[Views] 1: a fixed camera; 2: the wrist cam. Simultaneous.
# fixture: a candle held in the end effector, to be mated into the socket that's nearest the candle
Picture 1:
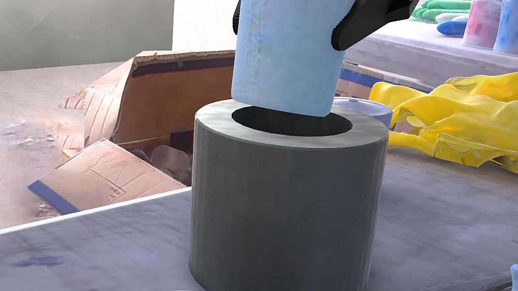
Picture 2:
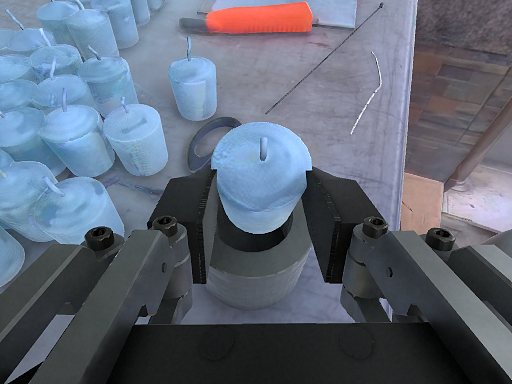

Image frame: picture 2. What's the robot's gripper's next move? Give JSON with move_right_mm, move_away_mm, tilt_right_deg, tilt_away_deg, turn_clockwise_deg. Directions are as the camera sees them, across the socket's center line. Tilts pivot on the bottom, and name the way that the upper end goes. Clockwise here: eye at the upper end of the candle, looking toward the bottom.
{"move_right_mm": -2.6, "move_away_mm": -4.6, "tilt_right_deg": 0, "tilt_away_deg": 12, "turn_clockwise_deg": 0}
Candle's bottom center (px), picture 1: (279, 108)
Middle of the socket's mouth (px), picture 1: (291, 119)
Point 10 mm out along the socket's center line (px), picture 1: (294, 90)
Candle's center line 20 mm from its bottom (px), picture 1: (290, 48)
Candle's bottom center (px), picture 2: (257, 202)
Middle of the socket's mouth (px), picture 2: (252, 214)
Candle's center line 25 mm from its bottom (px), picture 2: (260, 180)
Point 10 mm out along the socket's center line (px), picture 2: (252, 203)
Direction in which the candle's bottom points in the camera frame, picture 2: [-0.03, 0.39, 0.92]
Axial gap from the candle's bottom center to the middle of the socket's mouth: 4.1 mm
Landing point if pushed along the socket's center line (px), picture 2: (257, 206)
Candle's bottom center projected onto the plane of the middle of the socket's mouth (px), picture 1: (278, 120)
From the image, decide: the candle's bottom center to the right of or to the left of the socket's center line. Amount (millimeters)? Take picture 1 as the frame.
4.5 mm left
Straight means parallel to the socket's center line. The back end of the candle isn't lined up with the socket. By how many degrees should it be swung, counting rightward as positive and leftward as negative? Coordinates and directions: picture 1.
-5°
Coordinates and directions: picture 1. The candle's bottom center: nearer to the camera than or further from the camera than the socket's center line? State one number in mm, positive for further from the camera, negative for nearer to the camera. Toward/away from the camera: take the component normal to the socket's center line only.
-2.8
